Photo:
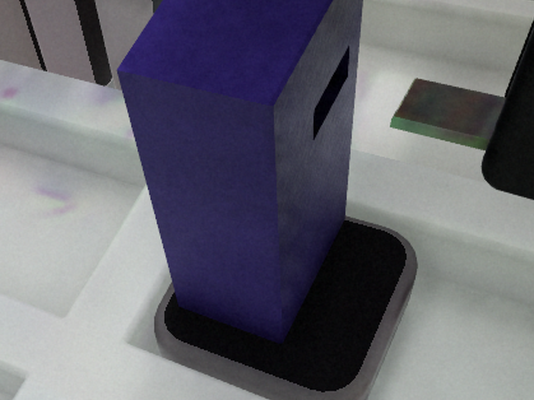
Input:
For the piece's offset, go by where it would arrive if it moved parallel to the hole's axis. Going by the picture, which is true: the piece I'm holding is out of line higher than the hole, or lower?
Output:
higher
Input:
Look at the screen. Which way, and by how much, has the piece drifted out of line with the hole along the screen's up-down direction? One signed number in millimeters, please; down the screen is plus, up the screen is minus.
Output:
-1 mm
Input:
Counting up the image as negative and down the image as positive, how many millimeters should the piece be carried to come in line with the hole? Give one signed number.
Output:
+1 mm
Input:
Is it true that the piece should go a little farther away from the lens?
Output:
Yes
